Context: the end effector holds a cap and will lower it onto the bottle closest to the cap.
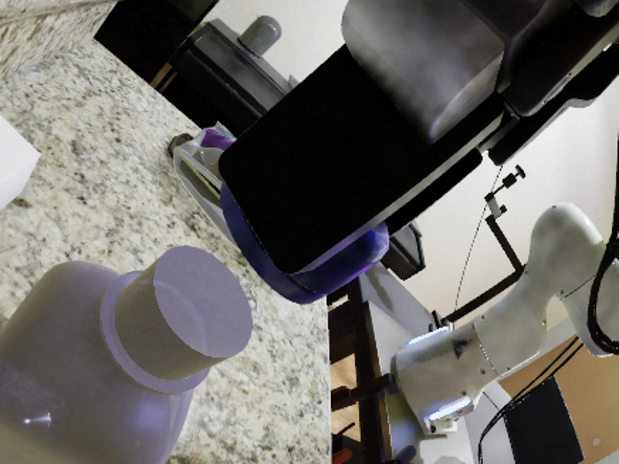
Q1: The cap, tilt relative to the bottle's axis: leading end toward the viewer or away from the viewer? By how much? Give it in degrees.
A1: 4° toward
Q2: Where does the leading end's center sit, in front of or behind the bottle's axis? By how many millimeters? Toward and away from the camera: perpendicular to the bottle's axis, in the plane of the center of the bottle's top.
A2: 8.2 mm behind
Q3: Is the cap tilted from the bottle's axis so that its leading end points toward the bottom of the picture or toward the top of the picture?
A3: up
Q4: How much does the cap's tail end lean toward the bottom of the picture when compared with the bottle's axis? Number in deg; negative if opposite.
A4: +2
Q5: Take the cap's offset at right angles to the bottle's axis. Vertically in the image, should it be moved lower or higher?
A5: Lower
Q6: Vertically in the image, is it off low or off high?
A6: High
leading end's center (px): (274, 236)
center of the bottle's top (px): (207, 299)
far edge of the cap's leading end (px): (294, 222)
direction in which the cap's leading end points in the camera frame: [-0.72, 0.57, 0.40]
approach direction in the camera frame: [-0.66, 0.59, 0.46]
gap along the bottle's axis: 16.7 mm
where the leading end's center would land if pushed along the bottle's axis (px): (220, 276)
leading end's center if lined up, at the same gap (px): (264, 258)
